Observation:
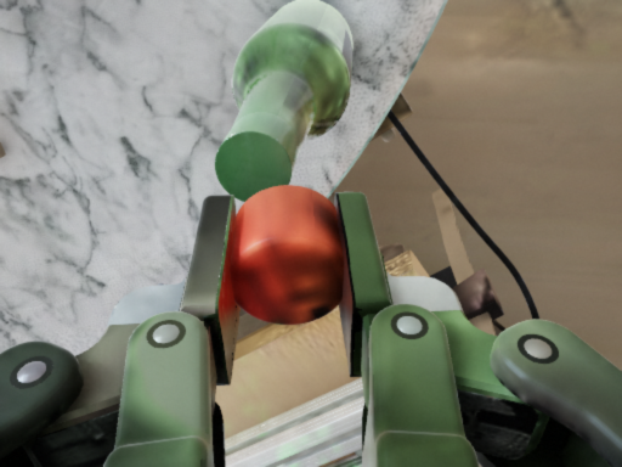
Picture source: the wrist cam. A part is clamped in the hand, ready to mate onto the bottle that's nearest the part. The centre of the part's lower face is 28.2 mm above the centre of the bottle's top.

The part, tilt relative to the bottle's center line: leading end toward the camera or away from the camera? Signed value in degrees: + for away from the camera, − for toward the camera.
-7

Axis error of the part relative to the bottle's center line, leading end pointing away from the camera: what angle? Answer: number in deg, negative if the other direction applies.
-7

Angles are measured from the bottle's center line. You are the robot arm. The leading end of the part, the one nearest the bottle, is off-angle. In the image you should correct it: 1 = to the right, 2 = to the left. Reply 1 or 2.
1

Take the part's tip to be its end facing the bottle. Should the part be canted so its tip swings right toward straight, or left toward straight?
Right
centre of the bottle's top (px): (253, 169)
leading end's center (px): (288, 230)
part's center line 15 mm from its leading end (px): (289, 275)
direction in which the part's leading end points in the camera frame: [-0.05, -0.62, 0.78]
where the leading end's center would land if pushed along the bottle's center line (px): (300, 180)
